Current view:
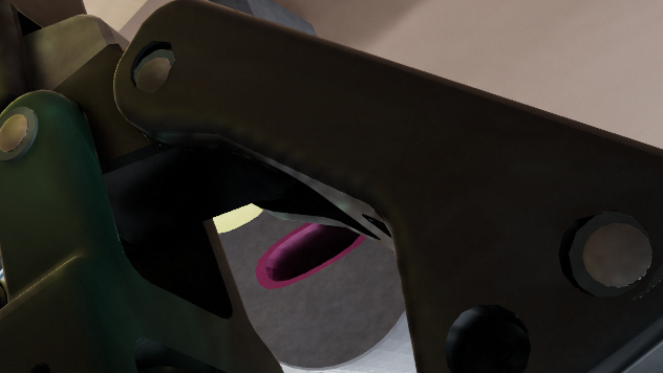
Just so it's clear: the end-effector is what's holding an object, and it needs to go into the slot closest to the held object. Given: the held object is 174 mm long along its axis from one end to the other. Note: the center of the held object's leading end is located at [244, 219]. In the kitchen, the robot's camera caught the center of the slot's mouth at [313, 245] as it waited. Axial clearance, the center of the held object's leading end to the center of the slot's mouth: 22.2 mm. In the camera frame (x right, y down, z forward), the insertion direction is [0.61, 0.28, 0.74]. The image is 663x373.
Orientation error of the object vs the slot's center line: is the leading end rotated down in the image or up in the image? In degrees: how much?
11° down
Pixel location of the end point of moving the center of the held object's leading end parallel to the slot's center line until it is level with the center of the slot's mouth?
[302, 236]
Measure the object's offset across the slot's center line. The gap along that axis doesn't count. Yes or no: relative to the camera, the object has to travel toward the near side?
Yes
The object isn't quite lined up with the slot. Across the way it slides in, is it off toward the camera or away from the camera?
away
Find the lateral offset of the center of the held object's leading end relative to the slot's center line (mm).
3.6
